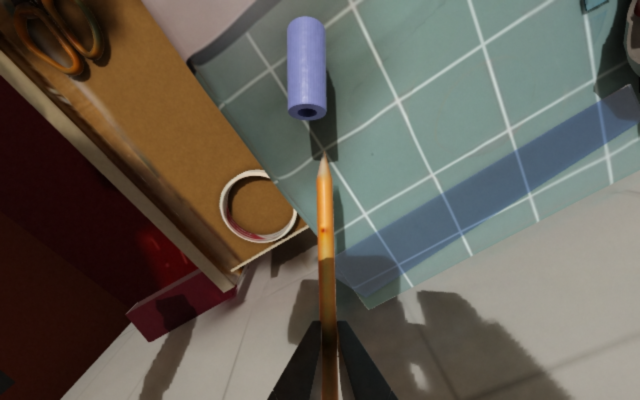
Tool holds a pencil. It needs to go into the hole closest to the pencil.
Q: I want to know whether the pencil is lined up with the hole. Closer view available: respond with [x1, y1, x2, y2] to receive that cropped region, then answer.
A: [260, 60, 410, 210]
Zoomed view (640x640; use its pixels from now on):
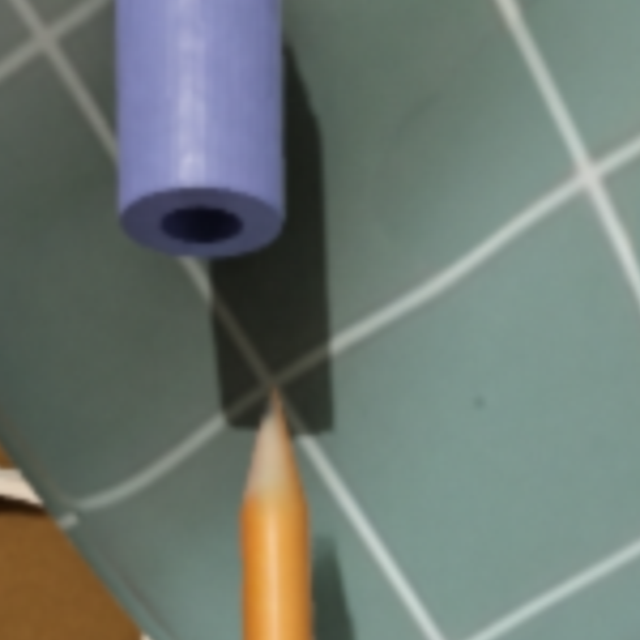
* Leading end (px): (271, 385)
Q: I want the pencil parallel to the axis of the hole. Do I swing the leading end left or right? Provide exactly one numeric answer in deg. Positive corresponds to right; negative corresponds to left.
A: 1
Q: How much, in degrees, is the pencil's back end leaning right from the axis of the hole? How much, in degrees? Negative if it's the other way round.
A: 1
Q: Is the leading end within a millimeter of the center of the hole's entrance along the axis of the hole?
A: No
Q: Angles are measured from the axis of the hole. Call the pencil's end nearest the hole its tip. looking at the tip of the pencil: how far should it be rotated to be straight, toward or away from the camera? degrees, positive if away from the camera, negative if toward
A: -5°
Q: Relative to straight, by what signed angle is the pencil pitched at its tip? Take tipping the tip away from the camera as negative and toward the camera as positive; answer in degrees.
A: -5°
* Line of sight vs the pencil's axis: 71°
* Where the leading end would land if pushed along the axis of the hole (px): (270, 243)
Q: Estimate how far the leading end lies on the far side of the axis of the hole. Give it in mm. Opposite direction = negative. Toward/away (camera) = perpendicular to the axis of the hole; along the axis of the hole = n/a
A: 4.5
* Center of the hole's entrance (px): (201, 225)
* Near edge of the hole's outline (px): (199, 206)
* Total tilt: 5°
